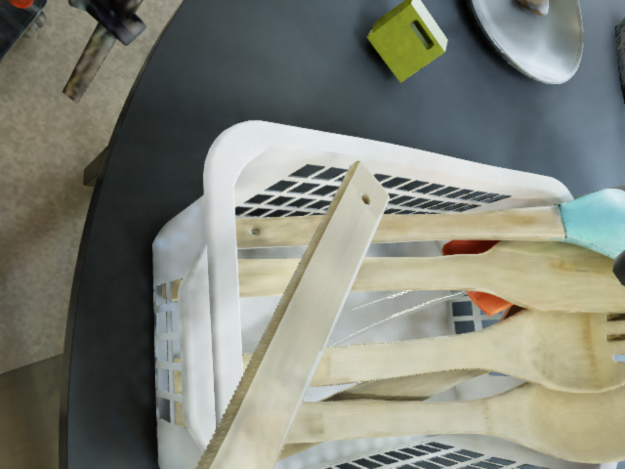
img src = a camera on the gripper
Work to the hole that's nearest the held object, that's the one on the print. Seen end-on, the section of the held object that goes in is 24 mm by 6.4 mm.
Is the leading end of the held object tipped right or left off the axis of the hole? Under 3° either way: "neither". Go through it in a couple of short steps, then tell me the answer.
Leading end at [371, 180]
50 mm back along its center line: [339, 241]
If it were straight, that would be at [349, 243]
The difference has a component of 10.3 px left
At about 2.58 px/mm, that's 10.3 / 2.58 = 4.0 mm
Its rear end leans asin(4.0 / 50) = 5° that way, so its leading end points right
Answer: right
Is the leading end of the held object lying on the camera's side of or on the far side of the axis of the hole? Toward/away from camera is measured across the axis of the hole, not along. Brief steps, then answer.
Leading end at [371, 180], hole at [422, 34]
Gap along the axis ≈ 221.3 mm
Pushed straight in, it lands at [420, 38]
Its miss has a component of 3.6 px away from the camera
Scale that way ≈ 1.35 px/mm
Offset = 3.6 / 1.35 = 2.7 mm
Answer: far side
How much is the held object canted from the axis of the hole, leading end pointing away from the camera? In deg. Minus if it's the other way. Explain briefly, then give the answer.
If it were straight, the held object would be seen about 31° from end-on
It's seen about 32° from end-on
Its rear end leans 32 - 31 = 1° away from the camera, so its leading end points towards the camera
Answer: -1
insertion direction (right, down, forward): [0.25, -0.56, 0.79]
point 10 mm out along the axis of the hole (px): [420, 38]
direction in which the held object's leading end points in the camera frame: [0.33, -0.55, 0.77]
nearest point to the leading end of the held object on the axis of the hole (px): [374, 175]
